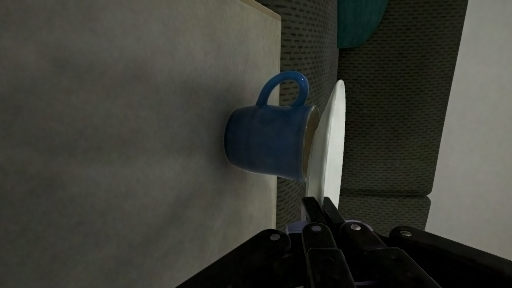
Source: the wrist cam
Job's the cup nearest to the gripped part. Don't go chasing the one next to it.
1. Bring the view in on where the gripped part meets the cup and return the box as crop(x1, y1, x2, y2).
crop(200, 50, 420, 270)
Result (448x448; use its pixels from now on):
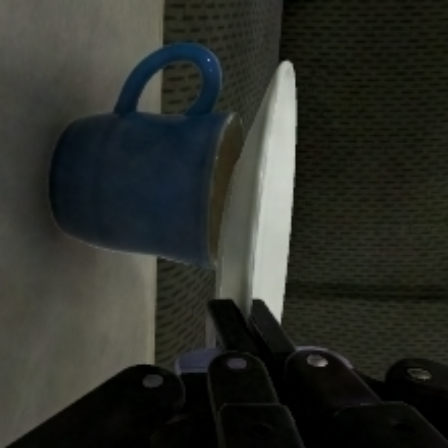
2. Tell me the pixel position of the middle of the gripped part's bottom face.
(233, 248)
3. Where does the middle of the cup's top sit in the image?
(229, 191)
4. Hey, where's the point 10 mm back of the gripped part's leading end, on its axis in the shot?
(260, 251)
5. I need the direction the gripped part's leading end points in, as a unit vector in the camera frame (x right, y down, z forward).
[-0.93, -0.08, 0.35]
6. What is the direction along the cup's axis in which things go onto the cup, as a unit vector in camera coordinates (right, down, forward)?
[-0.93, -0.10, 0.37]
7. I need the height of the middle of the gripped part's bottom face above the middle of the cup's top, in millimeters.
5
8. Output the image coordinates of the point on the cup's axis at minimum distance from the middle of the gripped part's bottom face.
(241, 193)
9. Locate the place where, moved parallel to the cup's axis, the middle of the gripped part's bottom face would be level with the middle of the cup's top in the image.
(220, 246)
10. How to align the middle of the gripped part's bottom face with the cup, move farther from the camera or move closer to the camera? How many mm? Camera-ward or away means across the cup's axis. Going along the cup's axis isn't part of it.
Can't tell exactly from this view: somewhere between 1 mm farther and 19 mm farther. I'd look again from closer, or from another side.
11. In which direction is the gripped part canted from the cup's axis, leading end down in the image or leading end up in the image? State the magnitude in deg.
1° down
